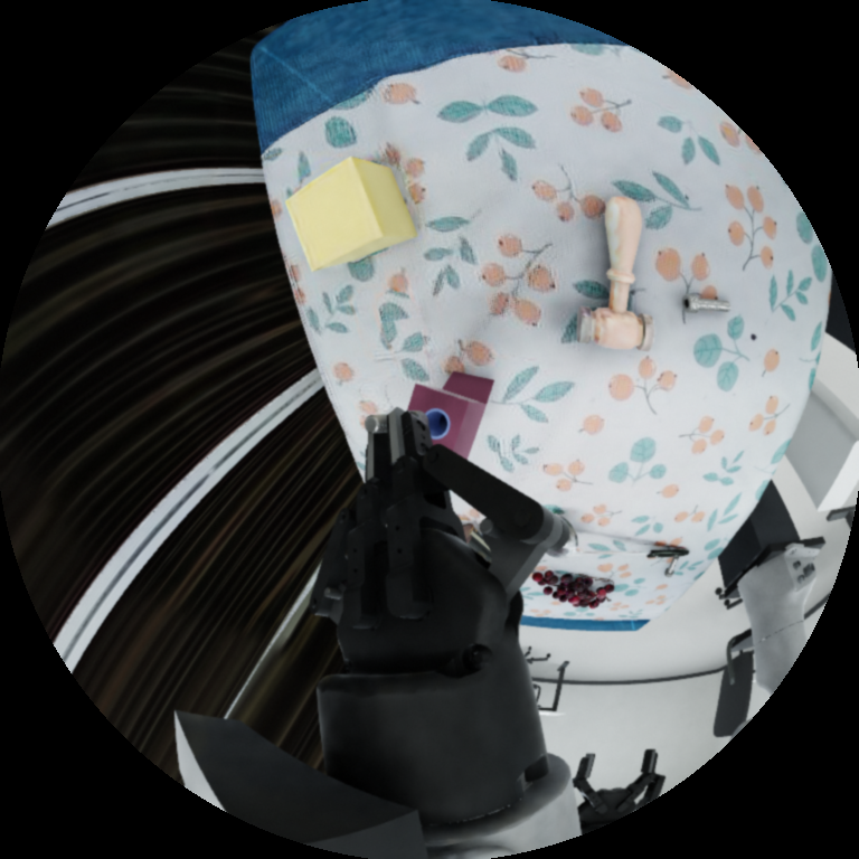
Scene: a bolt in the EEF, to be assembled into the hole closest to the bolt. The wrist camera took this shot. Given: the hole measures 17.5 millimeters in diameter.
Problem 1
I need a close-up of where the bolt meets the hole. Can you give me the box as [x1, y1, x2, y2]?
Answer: [360, 350, 480, 470]
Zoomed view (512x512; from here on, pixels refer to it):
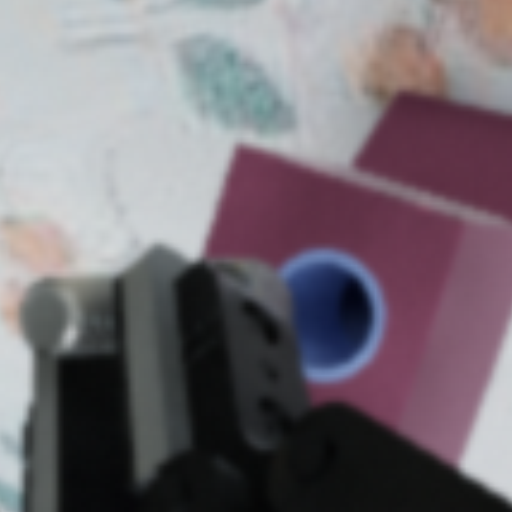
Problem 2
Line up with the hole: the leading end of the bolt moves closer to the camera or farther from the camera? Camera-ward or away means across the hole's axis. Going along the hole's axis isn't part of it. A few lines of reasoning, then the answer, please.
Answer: Leading end at (251, 311), hole at (322, 315)
Gap along the axis ≈ 15.2 mm
Pushed straight in, it lands at (291, 309)
Its miss has a component of 30.8 px farther from the camera
Scale that way ≈ 5.65 px/mm
Offset = 30.8 / 5.65 = 5.5 mm
Answer: Closer
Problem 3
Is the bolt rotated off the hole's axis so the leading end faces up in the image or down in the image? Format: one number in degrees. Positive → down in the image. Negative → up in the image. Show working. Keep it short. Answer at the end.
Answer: Leading end at (251, 311)
30 mm back along its center line: (137, 314)
If it were straight, that would be at (154, 318)
The difference has a component of 4.9 px up in the image
At about 7.55 px/mm, that's 4.9 / 7.55 = 0.6 mm
Its tail end leans asin(0.6 / 30) = 1° that way, so its leading end points down in the image
Answer: 1
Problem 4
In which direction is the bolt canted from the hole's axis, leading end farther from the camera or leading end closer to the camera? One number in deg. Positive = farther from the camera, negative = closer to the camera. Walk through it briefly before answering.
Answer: If it were straight, the bolt would be seen about 25° from end-on
It's seen about 30° from end-on
Its tail end leans 30 - 25 = 5° farther from the camera, so its leading end points closer to the camera
Answer: -5
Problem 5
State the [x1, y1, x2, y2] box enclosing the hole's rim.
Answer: [273, 261, 373, 369]
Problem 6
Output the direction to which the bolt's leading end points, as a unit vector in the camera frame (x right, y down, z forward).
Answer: [0.48, -0.03, 0.88]
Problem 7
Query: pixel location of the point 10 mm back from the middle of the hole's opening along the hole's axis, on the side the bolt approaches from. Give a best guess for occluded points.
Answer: (298, 317)
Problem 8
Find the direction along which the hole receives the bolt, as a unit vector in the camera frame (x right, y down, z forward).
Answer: [0.40, -0.05, 0.92]
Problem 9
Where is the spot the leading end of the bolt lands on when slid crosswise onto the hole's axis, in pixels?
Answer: (284, 318)
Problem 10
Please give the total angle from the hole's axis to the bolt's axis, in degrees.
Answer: 5
